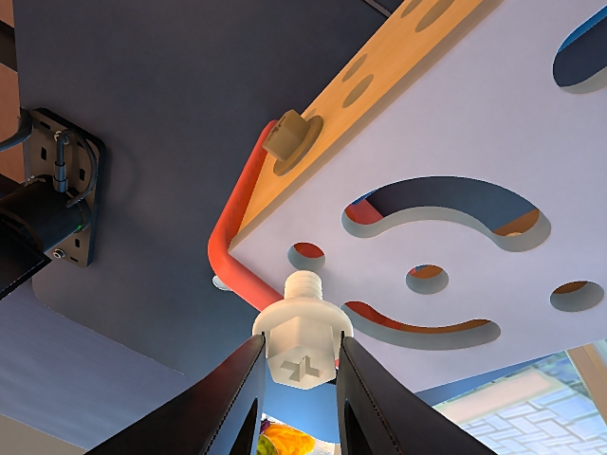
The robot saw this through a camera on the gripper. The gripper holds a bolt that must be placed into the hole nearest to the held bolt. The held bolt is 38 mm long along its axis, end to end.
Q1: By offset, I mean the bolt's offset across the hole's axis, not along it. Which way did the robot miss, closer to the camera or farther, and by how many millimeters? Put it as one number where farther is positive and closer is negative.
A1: +6.9 mm
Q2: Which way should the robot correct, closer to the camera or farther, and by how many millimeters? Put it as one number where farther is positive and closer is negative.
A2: -6.9 mm
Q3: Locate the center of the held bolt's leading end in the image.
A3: x=304, y=280
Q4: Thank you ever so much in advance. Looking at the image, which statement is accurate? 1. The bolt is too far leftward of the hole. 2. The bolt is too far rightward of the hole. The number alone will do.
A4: 2
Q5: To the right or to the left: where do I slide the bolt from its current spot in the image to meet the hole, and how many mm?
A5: To the left, 1.8 mm
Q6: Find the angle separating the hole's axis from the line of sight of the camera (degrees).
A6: 42.0
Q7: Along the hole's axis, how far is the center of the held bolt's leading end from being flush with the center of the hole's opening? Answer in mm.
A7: 5.5 mm
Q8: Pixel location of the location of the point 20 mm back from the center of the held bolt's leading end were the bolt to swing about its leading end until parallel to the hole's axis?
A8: x=293, y=320
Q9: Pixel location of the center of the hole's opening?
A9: x=306, y=257
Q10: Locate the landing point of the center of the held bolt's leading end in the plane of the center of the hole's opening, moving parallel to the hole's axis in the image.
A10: x=307, y=271
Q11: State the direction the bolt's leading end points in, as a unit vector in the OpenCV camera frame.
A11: [0.01, -0.54, 0.84]
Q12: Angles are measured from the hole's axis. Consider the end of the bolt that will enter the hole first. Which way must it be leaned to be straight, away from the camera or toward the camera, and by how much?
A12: Toward the camera, 4.9°
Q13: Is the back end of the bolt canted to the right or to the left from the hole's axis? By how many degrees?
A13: 10.2° right
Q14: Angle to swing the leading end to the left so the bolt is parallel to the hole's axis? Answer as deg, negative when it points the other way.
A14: -10.2
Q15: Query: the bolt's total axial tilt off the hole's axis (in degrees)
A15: 11.3
